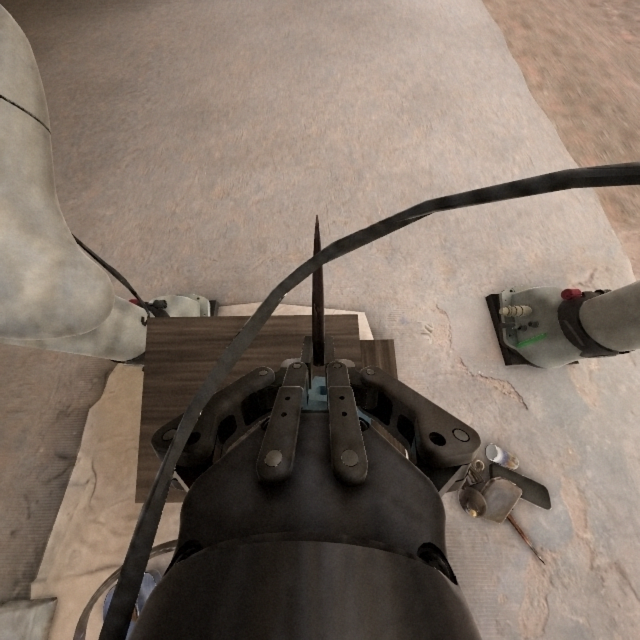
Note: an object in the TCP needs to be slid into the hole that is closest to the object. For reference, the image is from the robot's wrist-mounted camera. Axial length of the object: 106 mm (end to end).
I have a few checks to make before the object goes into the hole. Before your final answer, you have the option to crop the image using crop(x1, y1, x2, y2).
crop(260, 300, 390, 430)
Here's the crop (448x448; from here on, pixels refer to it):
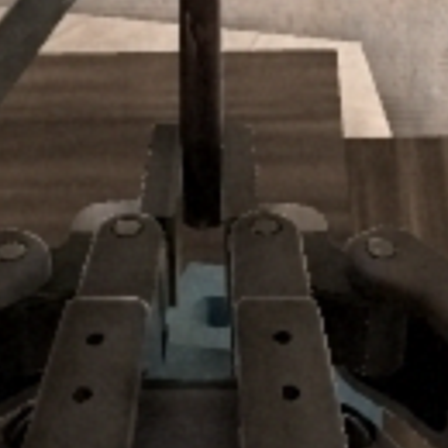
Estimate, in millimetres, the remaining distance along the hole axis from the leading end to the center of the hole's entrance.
26.9 mm
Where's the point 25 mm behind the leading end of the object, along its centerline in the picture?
(202, 124)
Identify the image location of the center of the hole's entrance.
(220, 310)
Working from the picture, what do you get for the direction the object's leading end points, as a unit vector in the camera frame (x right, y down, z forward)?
[0.01, 0.88, 0.47]
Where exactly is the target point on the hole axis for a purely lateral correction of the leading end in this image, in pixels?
(218, 207)
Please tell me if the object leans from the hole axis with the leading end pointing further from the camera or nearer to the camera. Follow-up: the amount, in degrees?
17° further
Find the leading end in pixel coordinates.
(203, 215)
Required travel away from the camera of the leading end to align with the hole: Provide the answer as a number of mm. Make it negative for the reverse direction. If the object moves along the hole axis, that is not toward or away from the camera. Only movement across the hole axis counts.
5.1
